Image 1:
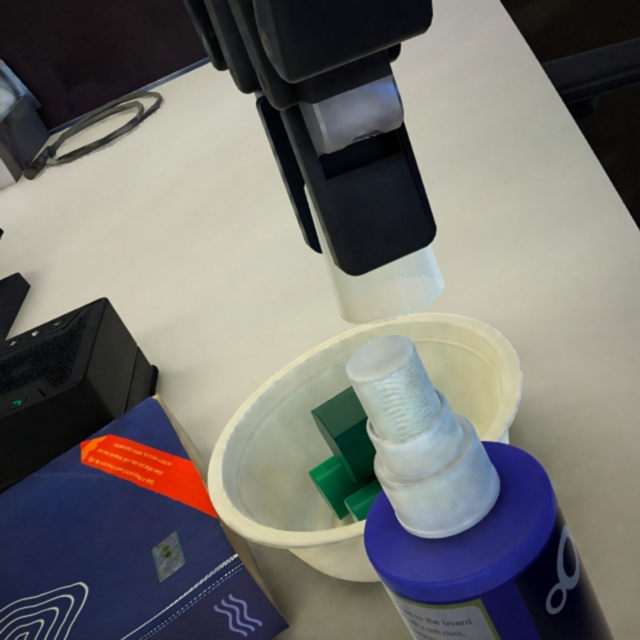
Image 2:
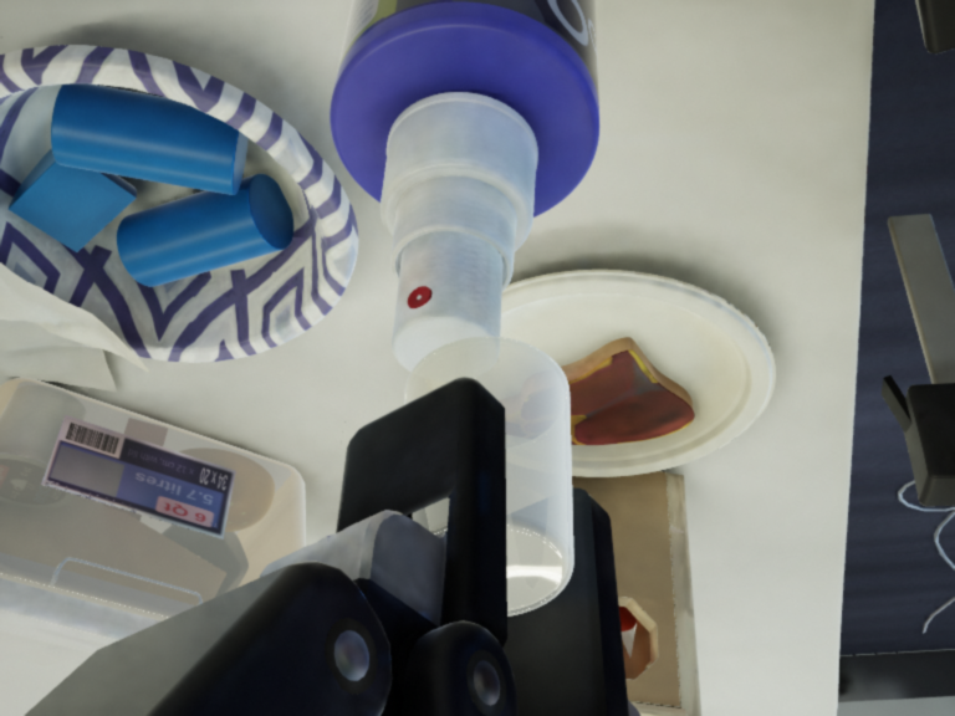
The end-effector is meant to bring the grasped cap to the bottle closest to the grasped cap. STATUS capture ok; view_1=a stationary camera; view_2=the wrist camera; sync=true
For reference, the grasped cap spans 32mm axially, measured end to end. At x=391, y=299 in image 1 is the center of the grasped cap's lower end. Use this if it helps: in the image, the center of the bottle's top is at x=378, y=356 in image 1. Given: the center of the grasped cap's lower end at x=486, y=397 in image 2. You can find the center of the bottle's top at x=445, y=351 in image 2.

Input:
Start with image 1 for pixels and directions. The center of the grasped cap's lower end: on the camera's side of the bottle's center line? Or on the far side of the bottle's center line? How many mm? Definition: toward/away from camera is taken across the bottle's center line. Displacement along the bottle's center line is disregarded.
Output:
0.7 mm to the far side

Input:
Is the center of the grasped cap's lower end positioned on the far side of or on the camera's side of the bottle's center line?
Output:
far side

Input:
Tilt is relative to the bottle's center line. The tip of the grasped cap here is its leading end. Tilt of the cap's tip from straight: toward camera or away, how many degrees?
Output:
Toward, 7°

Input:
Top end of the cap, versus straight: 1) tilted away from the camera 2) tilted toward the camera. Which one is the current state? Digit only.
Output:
1

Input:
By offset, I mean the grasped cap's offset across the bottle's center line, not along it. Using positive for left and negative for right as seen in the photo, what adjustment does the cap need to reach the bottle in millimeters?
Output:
+8.5 mm

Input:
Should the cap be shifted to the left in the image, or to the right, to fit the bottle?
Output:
It should be shifted to the left.

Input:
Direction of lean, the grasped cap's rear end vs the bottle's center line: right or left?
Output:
right

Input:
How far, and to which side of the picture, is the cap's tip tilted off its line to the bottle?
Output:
7° to the left
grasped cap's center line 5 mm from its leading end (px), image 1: x=385, y=279
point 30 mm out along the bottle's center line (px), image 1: x=326, y=250
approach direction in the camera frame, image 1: [0.41, 0.79, 0.46]
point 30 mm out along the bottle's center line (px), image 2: x=429, y=519
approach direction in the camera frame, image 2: [0.06, -0.79, 0.61]
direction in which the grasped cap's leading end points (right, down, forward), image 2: [0.00, -0.68, 0.74]
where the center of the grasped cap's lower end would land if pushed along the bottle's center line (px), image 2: x=490, y=336
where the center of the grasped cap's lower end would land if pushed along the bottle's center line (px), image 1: x=410, y=338

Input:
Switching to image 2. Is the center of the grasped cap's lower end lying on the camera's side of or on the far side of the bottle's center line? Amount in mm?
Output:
4.9 mm to the camera's side
